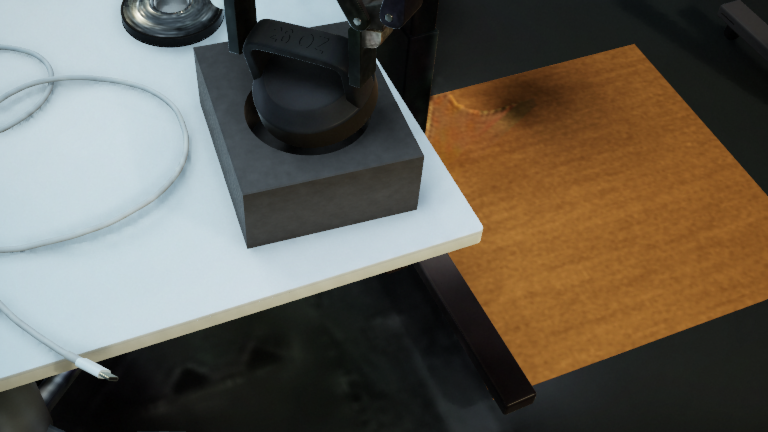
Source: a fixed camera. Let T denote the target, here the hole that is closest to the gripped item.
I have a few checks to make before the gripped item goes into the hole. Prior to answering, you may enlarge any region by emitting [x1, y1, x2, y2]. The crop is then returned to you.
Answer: [200, 0, 440, 240]
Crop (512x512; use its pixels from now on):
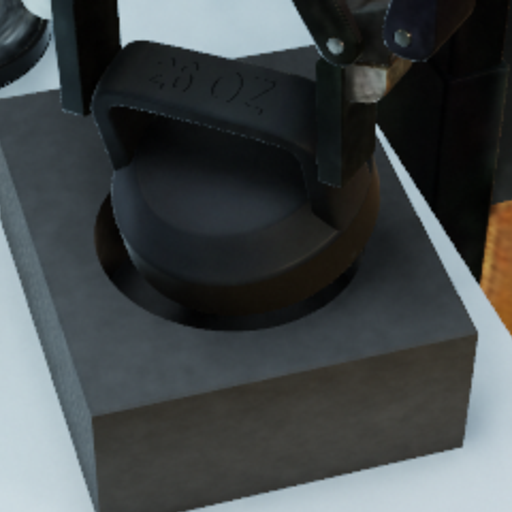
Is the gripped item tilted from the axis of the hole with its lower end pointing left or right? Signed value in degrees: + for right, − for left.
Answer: 12
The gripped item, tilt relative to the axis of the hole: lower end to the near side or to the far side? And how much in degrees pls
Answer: 10° to the far side
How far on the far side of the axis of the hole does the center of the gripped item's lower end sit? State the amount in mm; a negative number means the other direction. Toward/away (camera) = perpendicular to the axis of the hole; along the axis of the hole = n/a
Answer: 0.3
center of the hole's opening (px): (230, 233)
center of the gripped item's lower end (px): (251, 207)
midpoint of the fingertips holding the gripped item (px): (219, 156)
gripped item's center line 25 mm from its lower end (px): (233, 153)
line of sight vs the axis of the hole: 46°
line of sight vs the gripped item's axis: 39°
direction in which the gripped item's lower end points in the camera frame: [0.14, 0.49, 0.86]
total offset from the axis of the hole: 6.0 mm
